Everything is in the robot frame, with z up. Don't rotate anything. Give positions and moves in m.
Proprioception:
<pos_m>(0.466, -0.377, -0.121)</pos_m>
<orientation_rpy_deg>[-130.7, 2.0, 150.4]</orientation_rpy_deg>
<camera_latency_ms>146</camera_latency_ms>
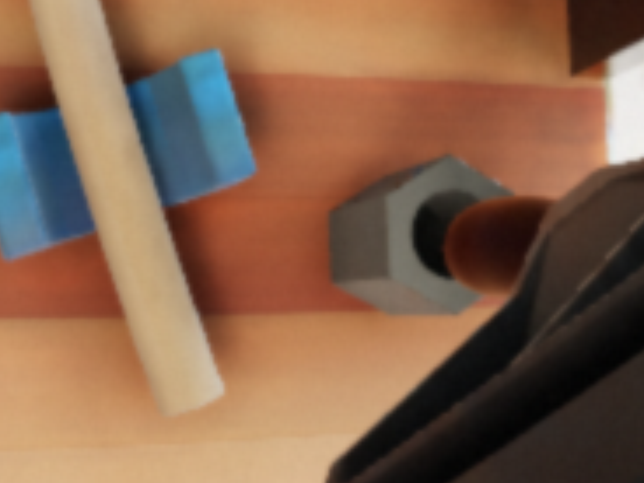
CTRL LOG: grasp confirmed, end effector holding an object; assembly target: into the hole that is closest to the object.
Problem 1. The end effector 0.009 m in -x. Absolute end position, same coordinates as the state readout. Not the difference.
(0.457, -0.377, -0.121)
